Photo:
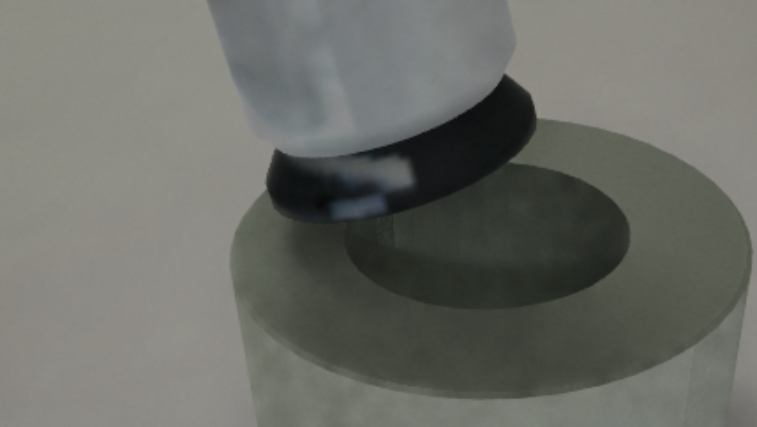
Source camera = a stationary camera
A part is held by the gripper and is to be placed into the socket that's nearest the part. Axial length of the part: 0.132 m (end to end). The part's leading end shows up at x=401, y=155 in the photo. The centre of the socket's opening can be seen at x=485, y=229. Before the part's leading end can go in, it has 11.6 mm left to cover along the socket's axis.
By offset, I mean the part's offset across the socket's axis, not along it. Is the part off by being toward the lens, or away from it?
Away from the lens, 4.2 mm.
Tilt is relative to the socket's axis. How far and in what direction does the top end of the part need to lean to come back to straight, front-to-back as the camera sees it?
6° toward the camera
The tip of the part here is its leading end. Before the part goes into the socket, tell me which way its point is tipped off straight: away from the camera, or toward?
Toward
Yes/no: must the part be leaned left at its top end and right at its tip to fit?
no
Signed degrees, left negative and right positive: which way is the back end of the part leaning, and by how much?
-14°
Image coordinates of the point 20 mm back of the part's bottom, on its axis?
x=362, y=35
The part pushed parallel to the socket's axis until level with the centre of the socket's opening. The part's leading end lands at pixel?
x=405, y=218
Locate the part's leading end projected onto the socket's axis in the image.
x=484, y=164
